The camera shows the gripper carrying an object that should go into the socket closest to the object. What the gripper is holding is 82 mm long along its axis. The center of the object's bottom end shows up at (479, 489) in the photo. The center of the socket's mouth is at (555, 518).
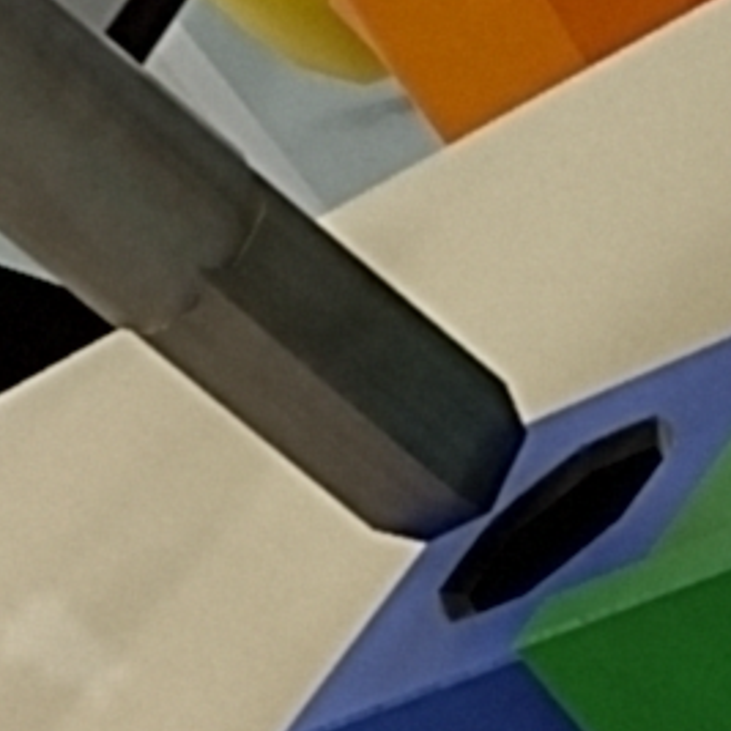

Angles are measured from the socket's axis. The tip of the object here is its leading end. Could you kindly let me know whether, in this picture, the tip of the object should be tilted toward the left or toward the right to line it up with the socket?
The tip should be tilted toward the left.

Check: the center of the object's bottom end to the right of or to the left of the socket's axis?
Left

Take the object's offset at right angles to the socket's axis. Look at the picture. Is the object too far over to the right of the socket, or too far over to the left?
left

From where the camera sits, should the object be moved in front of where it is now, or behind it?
in front

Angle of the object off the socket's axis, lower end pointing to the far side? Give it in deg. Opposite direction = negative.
4
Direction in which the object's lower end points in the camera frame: [0.73, 0.59, 0.34]
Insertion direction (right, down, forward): [0.63, 0.73, 0.28]
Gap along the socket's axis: 2 mm
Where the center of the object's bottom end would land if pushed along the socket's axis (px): (507, 523)
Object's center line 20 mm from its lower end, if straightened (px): (246, 214)
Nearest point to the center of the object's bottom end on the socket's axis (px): (526, 484)
